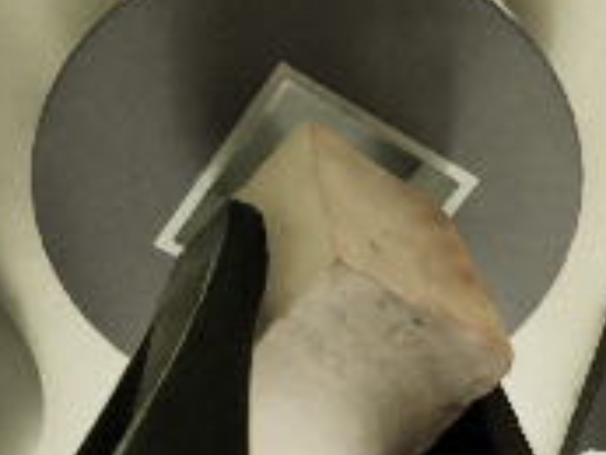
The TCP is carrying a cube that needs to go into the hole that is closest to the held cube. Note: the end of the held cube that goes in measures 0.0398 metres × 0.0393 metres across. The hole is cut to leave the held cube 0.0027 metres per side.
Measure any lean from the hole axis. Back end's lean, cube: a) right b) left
a
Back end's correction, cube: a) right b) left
b
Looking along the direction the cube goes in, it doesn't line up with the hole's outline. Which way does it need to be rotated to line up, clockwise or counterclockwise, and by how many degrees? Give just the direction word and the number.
counterclockwise 8
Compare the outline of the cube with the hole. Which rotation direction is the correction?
Counterclockwise
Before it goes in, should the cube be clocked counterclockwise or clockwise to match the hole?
counterclockwise
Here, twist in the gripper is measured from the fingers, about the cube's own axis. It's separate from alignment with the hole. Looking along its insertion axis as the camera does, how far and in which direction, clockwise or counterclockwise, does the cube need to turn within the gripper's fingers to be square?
It needs to turn 6° counterclockwise in the fingers.
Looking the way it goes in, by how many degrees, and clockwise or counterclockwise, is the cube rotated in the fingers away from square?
It's rotated 6° clockwise away from square.
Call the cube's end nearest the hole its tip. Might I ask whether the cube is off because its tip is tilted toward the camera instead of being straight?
Yes
